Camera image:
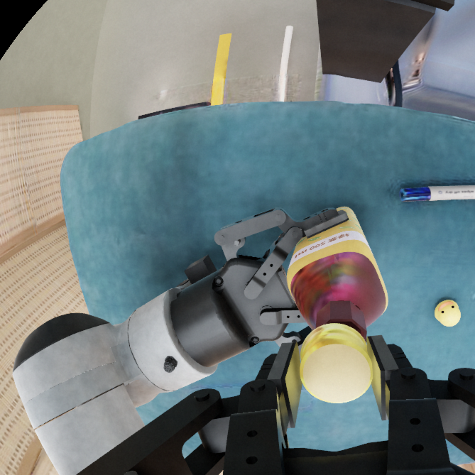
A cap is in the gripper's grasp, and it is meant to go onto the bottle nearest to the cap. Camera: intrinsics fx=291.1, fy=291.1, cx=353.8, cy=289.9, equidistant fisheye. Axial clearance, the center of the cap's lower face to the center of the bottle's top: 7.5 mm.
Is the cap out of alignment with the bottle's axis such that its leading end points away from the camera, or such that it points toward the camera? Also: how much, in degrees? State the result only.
away, 17°
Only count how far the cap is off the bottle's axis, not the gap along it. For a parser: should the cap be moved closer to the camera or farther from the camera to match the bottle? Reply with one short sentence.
It should be moved closer to the camera.
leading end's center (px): [334, 354]
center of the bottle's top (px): [341, 340]
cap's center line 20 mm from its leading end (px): [335, 371]
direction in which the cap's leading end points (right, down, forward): [-0.08, -0.16, 0.98]
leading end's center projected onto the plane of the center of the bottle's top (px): [334, 345]
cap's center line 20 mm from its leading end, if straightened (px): [335, 382]
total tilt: 17°
